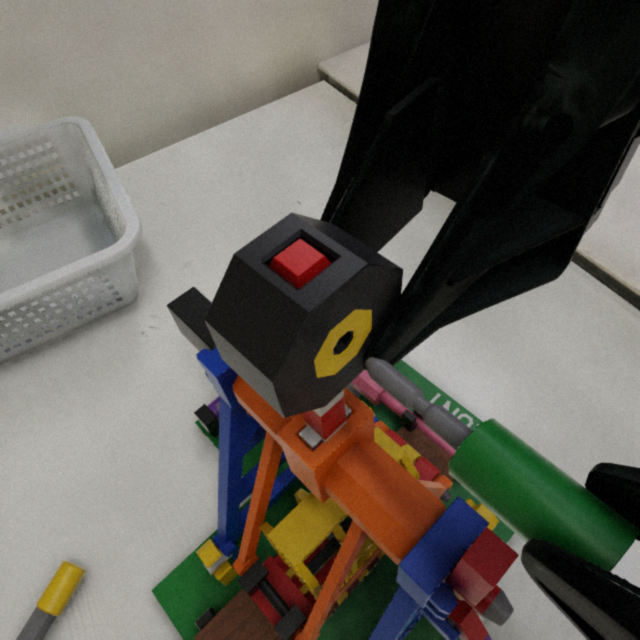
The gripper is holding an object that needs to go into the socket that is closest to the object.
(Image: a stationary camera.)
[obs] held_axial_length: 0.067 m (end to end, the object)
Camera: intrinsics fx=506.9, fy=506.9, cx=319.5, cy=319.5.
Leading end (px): [368, 361]
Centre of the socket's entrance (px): [344, 343]
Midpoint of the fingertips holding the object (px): [567, 500]
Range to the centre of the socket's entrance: 13.8 cm
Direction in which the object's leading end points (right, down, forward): [-0.64, -0.53, 0.56]
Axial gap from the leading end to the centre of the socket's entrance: 8.7 mm
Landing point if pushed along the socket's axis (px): [344, 342]
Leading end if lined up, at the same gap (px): [368, 362]
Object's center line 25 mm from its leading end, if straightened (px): [445, 421]
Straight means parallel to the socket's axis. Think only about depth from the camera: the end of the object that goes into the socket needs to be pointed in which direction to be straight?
Toward the camera
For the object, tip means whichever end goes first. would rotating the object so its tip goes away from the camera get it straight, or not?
no
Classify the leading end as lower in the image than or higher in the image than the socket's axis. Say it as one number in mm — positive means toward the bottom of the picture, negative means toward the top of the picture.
-0.2
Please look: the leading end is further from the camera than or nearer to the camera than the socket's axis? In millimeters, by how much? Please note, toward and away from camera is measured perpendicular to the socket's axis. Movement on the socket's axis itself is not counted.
0.5 mm nearer
